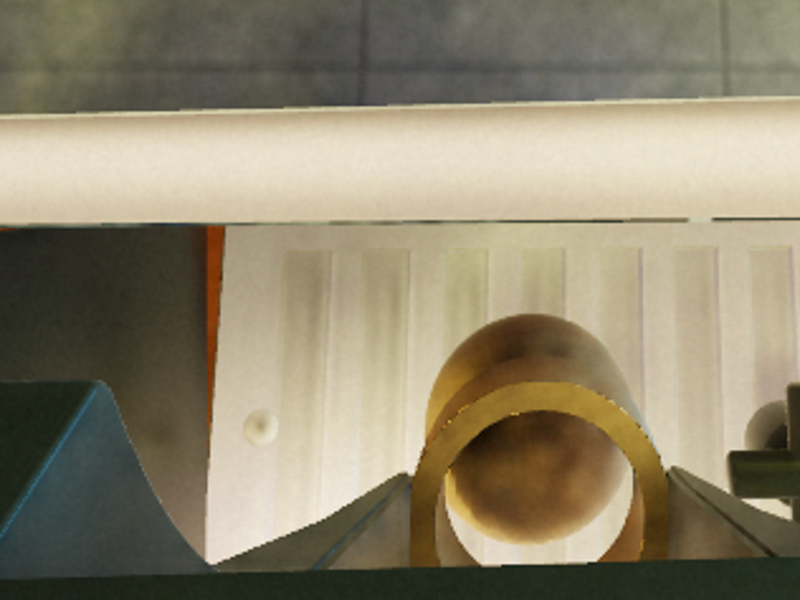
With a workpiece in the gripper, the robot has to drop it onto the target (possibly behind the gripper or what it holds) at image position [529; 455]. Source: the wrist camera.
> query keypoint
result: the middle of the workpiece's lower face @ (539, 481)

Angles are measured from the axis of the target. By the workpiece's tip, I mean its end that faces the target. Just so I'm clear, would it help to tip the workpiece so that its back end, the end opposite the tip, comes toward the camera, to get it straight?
Yes

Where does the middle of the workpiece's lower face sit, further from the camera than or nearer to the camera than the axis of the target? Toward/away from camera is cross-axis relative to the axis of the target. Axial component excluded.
further

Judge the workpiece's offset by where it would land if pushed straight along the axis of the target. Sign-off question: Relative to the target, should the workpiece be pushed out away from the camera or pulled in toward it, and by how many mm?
In toward the camera, 3.4 mm

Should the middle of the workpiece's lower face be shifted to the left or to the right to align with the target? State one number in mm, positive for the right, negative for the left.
-1.7

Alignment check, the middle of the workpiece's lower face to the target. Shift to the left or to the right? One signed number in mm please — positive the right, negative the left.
-1.7
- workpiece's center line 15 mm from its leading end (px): (540, 519)
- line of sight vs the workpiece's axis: 20 degrees
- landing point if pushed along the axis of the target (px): (539, 476)
